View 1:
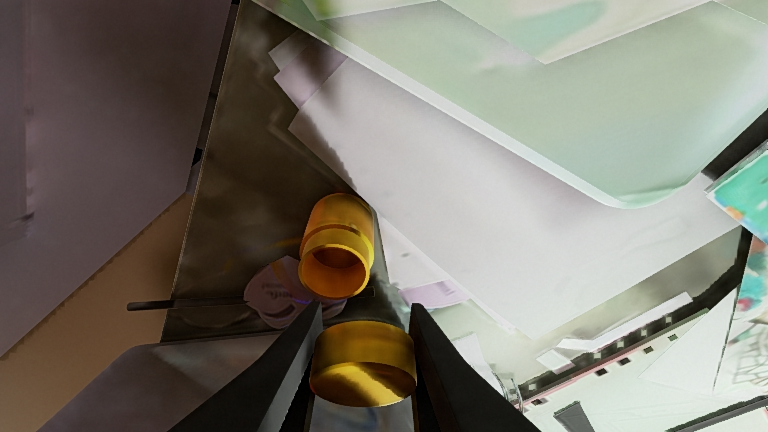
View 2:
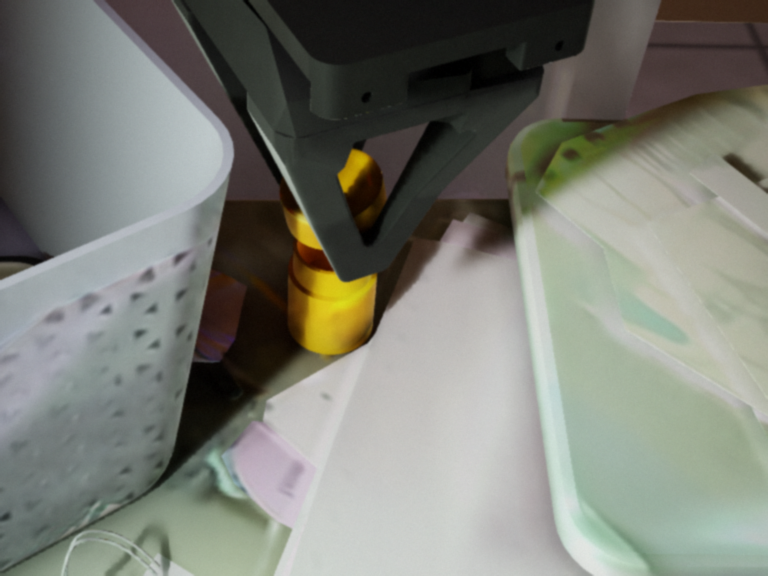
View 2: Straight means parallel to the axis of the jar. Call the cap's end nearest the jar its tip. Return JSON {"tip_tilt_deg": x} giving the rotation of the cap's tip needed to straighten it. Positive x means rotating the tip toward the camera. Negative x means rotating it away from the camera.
{"tip_tilt_deg": 5}
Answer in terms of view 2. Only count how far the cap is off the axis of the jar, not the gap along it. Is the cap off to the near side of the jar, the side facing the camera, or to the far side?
near
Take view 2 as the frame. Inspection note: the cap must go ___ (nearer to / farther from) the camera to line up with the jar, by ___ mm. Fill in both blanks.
Farther from, 12.6 mm
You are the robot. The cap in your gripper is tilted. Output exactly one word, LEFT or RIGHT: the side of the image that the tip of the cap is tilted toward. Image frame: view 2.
RIGHT
